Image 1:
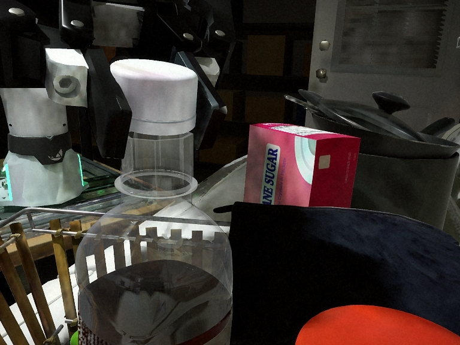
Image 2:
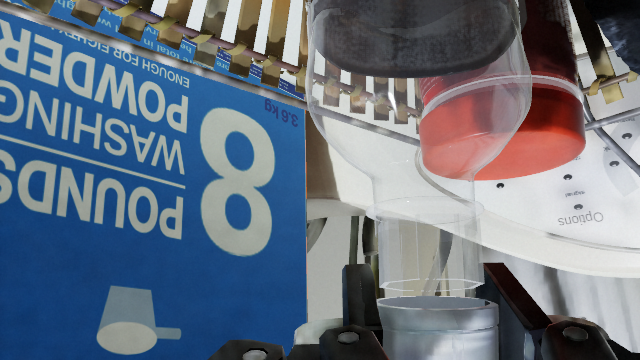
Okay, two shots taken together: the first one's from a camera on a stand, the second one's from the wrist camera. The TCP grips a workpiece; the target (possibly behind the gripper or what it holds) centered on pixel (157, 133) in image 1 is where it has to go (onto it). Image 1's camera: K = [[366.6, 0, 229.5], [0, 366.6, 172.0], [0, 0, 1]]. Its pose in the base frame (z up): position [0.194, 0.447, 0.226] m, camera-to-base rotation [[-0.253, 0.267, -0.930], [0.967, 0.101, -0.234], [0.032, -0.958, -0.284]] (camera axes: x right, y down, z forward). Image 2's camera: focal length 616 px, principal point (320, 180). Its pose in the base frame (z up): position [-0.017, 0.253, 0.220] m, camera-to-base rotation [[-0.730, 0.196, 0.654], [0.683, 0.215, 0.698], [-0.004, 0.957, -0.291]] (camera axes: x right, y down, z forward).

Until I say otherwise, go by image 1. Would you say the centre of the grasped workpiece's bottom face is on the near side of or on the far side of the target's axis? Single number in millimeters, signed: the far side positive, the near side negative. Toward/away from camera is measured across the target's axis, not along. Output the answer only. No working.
3.3
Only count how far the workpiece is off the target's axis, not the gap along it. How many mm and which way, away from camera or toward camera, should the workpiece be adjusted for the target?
3.3 mm toward the camera.
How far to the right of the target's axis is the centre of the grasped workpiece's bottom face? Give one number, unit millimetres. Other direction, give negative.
-1.4
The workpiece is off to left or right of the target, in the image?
Left
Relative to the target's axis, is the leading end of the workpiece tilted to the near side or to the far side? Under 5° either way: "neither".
far side
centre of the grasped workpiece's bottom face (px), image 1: (152, 120)
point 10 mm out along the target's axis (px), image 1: (156, 106)
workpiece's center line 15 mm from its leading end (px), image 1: (155, 80)
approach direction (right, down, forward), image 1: [-0.03, 0.96, 0.28]
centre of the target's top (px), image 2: (429, 285)
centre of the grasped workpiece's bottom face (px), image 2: (432, 301)
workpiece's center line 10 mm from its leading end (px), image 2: (433, 343)
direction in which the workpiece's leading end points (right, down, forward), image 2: [0.00, -1.00, 0.09]
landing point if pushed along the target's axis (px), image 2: (431, 283)
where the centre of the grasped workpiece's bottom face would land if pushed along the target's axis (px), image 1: (153, 132)
